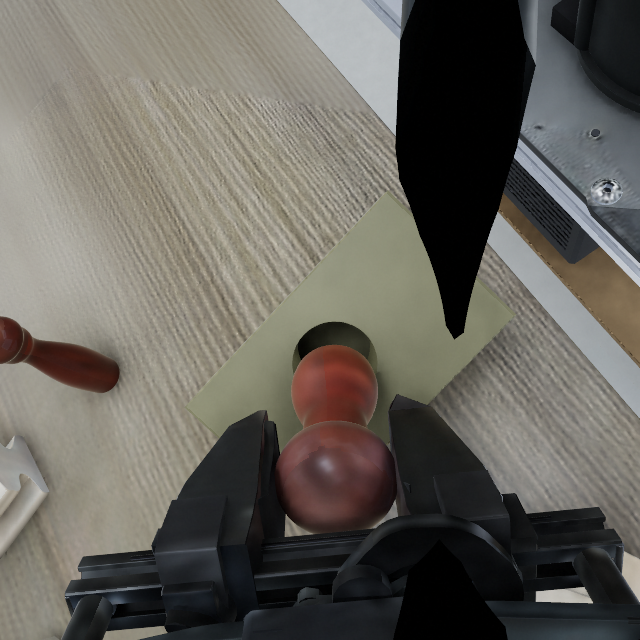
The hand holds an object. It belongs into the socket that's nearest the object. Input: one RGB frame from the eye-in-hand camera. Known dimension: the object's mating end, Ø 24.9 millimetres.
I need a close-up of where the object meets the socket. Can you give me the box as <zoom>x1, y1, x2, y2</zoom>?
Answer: <zoom>170, 240, 520, 590</zoom>
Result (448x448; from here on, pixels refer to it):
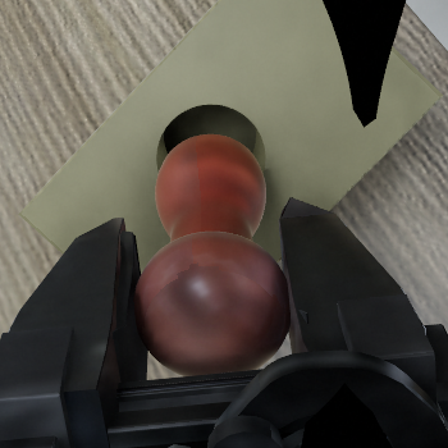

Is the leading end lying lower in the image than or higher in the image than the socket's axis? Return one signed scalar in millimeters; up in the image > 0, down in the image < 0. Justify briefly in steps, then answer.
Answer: Leading end at (210, 179), socket at (211, 158)
Gap along the axis ≈ 6.2 mm
Pushed straight in, it lands at (210, 173)
Its miss has a component of 14.8 px down in the image
Scale that way ≈ 4.09 px/mm
Offset = 14.8 / 4.09 = 3.6 mm
So: -3.6

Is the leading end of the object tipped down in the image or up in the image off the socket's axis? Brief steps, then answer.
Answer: Leading end at (210, 179)
50 mm back along its center line: (212, 317)
If it were straight, that would be at (213, 244)
The difference has a component of 76.6 px down in the image
At about 5.68 px/mm, that's 76.6 / 5.68 = 13.5 mm
Its back end leans asin(13.5 / 50) = 16° that way, so its leading end points up in the image
So: up

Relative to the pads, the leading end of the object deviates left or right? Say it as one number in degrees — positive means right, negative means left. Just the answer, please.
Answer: +2

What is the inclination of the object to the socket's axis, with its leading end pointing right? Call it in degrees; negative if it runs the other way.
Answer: 0

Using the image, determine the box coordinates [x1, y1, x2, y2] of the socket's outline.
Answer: [156, 104, 265, 211]

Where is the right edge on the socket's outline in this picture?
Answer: (265, 158)

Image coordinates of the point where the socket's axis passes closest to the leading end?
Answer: (211, 163)

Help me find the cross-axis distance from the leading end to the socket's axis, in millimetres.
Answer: 3.6 mm
